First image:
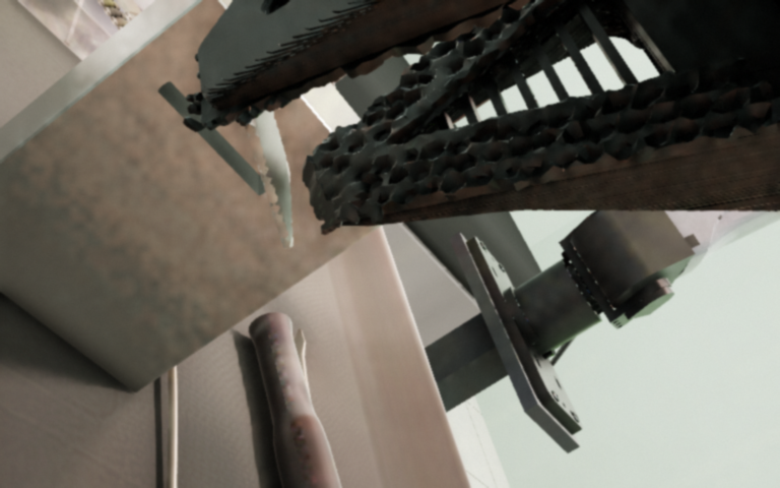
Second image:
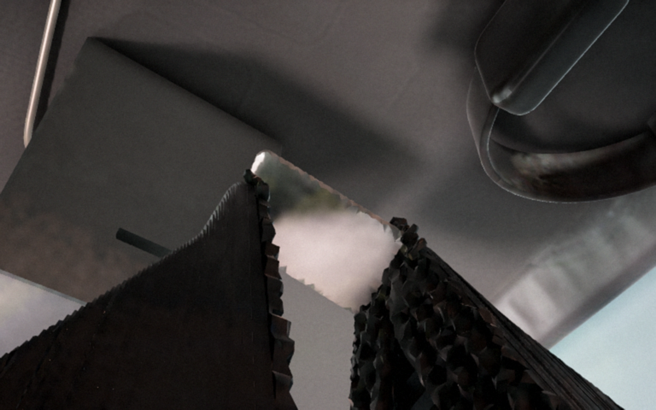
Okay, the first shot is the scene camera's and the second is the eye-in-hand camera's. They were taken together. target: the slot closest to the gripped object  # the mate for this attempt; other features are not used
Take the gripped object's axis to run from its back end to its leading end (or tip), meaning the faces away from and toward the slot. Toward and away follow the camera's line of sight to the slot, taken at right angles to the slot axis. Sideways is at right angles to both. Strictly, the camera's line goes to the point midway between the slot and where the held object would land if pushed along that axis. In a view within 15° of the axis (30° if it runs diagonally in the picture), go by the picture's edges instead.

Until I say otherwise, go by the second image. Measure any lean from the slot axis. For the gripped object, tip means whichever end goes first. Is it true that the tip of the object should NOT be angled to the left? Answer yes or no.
no
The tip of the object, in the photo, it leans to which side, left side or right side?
right
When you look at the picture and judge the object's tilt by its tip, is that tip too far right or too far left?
The tip is too far right.
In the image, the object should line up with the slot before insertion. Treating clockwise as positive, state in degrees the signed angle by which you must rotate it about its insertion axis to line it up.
-27°
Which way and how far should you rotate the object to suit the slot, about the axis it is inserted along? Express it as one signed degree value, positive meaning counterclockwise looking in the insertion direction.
+27°
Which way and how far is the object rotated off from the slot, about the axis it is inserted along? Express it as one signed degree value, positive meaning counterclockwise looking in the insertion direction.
-27°
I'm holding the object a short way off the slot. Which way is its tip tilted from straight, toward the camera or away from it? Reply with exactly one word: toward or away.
toward
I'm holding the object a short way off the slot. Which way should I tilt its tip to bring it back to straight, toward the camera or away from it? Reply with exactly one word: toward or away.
away
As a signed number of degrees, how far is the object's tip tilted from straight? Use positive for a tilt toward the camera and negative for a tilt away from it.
+3°
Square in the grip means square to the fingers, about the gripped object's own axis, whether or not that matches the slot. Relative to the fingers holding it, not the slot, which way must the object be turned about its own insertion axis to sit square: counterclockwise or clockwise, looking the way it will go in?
Counterclockwise
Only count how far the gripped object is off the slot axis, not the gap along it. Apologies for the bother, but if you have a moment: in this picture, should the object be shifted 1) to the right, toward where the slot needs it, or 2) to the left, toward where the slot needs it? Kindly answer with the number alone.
2
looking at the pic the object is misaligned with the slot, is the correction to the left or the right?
to the left
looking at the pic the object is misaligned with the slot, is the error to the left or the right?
to the right
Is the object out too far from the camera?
No
